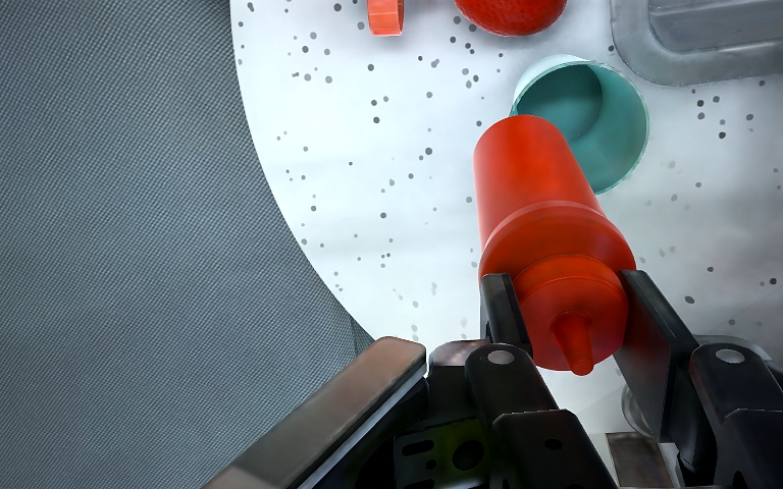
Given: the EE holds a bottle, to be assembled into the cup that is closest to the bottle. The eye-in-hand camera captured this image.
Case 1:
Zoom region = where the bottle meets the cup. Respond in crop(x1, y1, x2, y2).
crop(290, 0, 730, 440)
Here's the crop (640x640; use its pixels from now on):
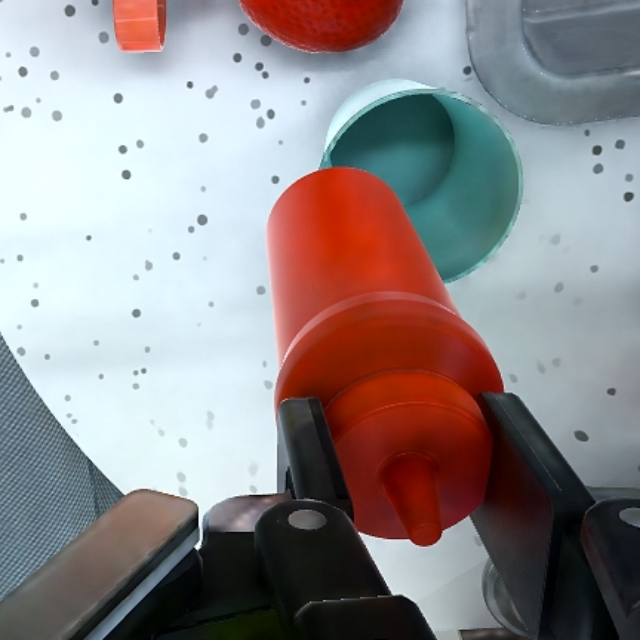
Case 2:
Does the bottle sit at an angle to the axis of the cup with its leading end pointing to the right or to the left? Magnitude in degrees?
left, 5°
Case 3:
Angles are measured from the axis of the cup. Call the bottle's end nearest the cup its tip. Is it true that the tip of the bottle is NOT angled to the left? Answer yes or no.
no
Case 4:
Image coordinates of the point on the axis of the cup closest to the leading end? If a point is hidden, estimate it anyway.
[427, 209]
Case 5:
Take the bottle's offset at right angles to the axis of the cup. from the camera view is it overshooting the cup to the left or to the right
to the left
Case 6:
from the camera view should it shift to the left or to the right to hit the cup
to the right
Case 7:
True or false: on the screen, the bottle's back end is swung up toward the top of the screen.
False
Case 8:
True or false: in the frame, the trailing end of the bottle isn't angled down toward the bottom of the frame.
False
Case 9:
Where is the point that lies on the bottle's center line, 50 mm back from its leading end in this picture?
[367, 341]
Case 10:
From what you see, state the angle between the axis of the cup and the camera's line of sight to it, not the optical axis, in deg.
14°
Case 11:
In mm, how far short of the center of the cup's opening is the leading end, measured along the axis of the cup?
Hard to tell when looking along the axis: roughly 0 to 27 mm. A look from the side would settle it.
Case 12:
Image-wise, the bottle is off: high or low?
Low
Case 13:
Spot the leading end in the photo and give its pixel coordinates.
[334, 229]
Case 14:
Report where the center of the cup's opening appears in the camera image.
[418, 192]
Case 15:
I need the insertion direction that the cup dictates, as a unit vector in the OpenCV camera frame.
[0.12, -0.36, 0.93]
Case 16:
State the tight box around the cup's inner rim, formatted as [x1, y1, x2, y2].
[320, 95, 516, 285]
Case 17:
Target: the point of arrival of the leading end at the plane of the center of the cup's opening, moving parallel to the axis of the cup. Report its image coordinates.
[330, 212]
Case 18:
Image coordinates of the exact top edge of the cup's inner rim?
[427, 93]
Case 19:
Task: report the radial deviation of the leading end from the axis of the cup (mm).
20.8 mm
